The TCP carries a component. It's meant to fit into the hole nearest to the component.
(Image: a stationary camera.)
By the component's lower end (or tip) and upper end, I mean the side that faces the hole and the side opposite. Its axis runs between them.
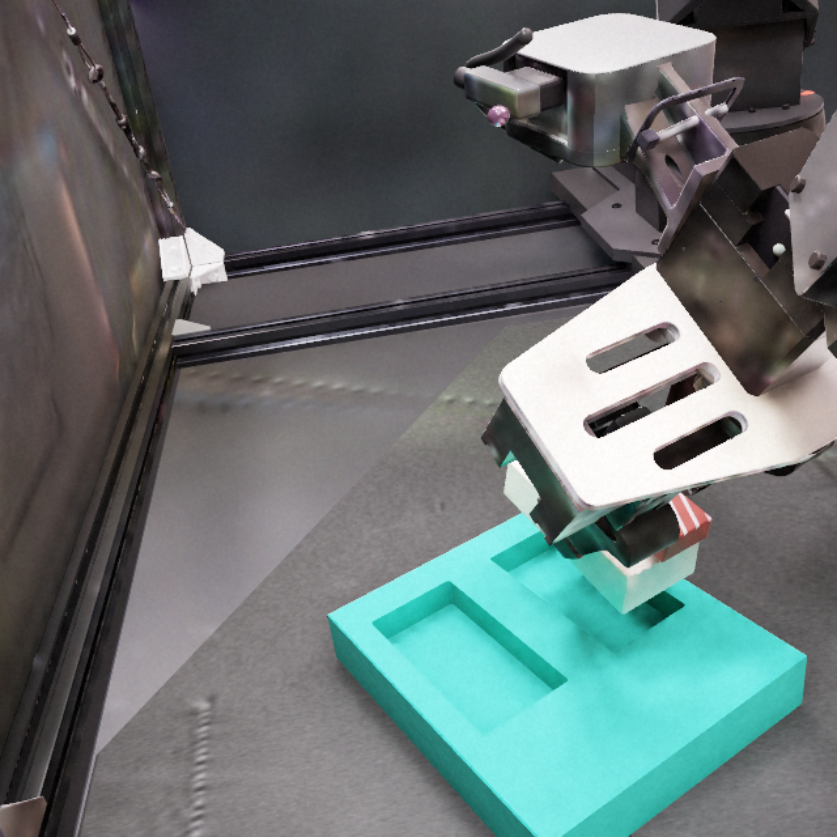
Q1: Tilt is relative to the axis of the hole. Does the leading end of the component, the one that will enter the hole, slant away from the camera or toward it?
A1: away
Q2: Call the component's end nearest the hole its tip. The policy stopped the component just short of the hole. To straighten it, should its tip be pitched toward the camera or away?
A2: Its tip should be pitched toward the camera.
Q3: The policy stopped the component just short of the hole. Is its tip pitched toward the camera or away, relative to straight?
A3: Its tip is pitched away from the camera.
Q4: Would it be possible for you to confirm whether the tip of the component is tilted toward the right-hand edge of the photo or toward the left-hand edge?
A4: It is tilted toward the left-hand edge.
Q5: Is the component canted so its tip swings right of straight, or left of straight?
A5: Left
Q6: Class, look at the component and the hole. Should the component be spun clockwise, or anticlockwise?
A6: anticlockwise
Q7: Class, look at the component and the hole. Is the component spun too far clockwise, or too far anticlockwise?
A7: clockwise
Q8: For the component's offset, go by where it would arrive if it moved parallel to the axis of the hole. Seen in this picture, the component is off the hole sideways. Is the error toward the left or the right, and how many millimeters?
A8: Toward the right, 5 mm
